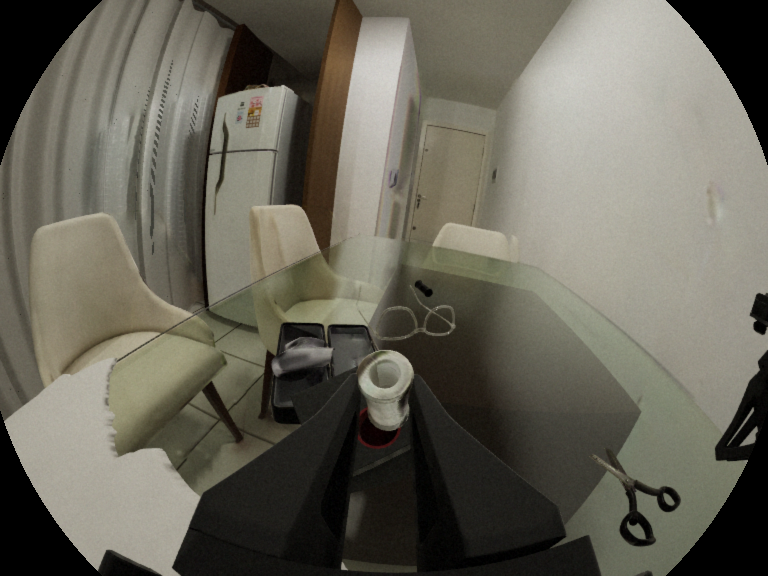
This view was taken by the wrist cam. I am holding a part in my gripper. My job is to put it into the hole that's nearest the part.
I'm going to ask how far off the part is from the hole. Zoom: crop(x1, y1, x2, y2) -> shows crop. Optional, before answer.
crop(330, 370, 440, 480)
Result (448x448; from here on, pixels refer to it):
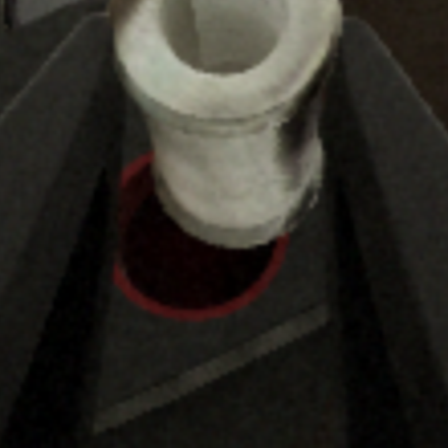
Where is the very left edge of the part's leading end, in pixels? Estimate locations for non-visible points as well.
(154, 170)
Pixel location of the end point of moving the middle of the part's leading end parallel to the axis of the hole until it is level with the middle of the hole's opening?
(247, 231)
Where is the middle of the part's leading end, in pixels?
(238, 169)
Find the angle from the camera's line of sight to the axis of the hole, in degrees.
13 degrees
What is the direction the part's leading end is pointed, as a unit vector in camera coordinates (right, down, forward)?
[0.05, 0.66, 0.75]
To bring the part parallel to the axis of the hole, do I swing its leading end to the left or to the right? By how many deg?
0 degrees
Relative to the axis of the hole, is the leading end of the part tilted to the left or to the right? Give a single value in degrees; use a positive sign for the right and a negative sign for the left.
0
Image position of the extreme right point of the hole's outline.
(277, 227)
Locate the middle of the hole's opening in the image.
(192, 229)
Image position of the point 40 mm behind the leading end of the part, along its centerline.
(222, 57)
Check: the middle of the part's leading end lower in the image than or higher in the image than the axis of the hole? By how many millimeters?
lower, 1 mm
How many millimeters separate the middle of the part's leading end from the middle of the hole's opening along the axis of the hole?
Can't tell exactly when looking along the axis: roughly 31 to 51 mm. A side view would settle it.
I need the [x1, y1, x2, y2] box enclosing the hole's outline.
[108, 150, 277, 309]
